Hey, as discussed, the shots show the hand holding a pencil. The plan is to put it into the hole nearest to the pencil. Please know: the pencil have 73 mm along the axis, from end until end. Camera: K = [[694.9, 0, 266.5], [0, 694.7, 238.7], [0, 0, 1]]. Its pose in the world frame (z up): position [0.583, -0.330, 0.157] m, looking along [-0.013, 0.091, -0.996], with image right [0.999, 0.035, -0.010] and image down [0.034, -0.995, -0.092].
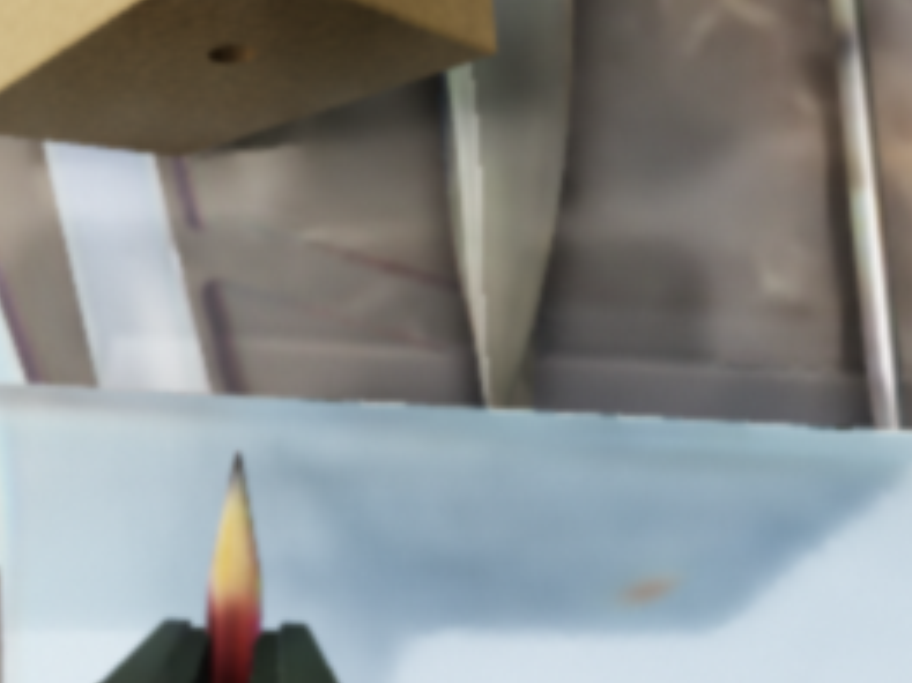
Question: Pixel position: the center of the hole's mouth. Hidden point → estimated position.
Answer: [232, 54]

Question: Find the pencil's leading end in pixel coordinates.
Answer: [238, 452]

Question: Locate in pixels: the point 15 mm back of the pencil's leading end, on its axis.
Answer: [235, 568]

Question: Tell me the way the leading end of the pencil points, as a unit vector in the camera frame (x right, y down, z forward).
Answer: [0.02, -1.00, 0.09]

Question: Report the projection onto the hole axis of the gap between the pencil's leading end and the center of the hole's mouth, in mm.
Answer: 53.8

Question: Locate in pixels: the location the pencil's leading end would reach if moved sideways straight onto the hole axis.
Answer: [254, 454]

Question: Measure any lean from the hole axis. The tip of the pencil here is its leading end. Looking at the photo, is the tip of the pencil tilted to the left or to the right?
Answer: To the right.

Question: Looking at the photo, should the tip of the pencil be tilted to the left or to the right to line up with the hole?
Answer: To the left.

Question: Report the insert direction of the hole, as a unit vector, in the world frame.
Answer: [-0.09, 1.00, 0.00]

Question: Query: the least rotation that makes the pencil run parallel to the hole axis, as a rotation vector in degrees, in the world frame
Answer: [0, 0, 5]

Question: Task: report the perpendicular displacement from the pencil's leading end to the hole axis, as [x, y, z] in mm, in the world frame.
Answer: [2.2, 0.2, 1.9]

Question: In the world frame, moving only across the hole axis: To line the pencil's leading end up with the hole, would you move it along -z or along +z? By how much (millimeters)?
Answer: 1.9 mm +z
